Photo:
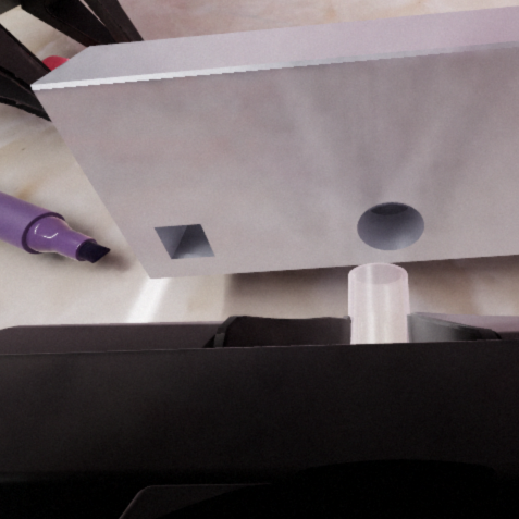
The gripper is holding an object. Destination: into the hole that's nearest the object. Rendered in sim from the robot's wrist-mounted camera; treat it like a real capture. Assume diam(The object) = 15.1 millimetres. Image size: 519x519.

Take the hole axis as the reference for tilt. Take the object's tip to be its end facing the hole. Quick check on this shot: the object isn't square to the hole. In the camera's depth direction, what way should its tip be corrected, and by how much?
Away from the camera, 16°
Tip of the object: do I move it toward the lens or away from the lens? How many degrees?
Away from the lens, 16°
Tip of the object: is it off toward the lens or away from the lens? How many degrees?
Toward the lens, 16°
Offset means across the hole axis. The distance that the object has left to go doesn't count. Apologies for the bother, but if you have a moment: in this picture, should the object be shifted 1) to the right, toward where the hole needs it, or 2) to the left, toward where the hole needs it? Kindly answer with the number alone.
1
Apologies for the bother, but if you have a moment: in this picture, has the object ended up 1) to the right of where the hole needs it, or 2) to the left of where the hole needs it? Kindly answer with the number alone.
2
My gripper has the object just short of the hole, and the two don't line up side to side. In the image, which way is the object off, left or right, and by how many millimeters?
Left, 4.0 mm
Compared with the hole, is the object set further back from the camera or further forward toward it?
Further back
